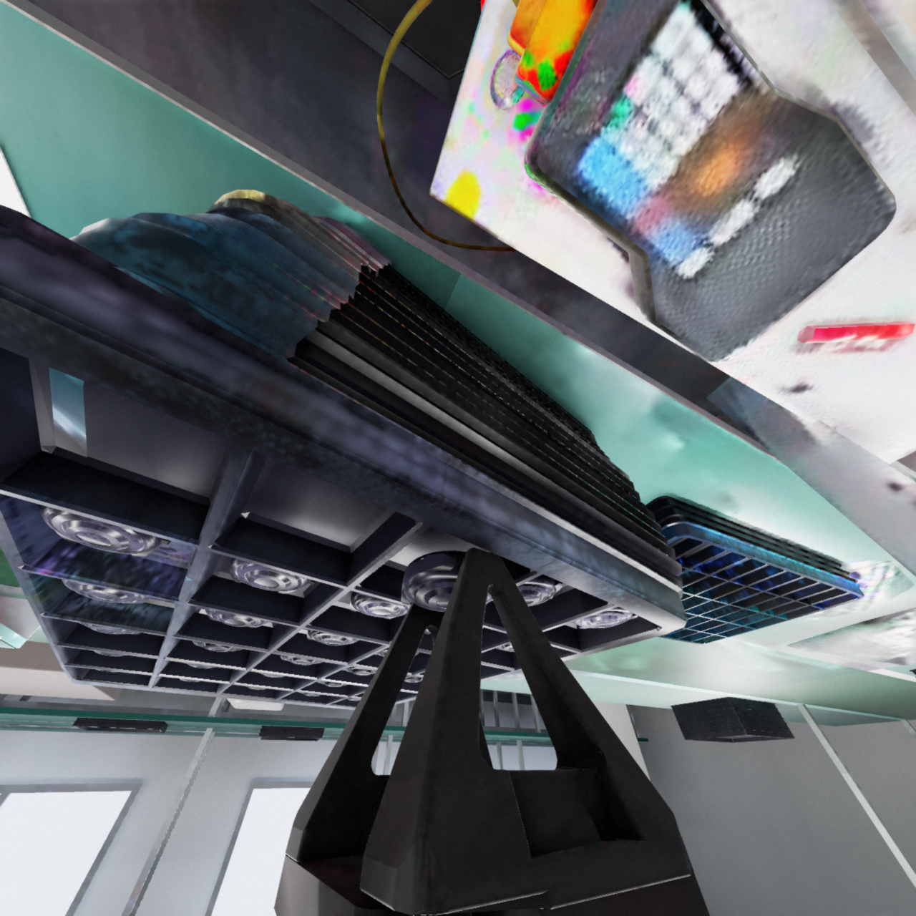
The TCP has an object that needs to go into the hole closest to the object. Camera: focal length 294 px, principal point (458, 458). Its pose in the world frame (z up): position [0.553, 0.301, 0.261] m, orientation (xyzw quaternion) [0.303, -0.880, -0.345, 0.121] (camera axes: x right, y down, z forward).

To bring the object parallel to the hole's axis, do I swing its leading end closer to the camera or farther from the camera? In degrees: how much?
closer, 1°
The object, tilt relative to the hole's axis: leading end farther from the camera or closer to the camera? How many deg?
farther, 1°
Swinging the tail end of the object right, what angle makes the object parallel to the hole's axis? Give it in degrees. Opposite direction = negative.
0
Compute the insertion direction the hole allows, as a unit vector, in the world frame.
[0.00, 0.00, -1.00]
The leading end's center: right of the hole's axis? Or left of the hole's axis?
right
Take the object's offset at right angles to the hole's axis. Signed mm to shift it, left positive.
4 mm
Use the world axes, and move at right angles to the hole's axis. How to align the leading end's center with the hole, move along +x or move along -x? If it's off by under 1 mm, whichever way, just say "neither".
-x
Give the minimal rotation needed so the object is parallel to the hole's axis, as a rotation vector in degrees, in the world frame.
[-1, 0, 0]
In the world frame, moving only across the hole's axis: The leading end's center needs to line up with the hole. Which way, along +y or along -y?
+y
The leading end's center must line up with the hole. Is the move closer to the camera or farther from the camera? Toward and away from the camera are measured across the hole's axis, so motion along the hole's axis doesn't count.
farther
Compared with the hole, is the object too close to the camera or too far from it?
Too close
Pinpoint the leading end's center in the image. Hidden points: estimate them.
(451, 572)
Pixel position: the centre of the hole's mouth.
(442, 580)
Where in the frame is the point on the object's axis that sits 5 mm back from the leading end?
(451, 584)
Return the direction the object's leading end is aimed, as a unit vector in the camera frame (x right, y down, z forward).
[-0.01, -0.67, 0.74]
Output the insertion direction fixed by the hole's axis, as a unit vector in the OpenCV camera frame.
[0.00, -0.68, 0.73]
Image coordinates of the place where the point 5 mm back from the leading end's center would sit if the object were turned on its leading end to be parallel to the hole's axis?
(451, 584)
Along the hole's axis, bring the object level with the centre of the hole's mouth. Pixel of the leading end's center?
(451, 564)
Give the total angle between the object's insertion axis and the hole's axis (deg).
1°
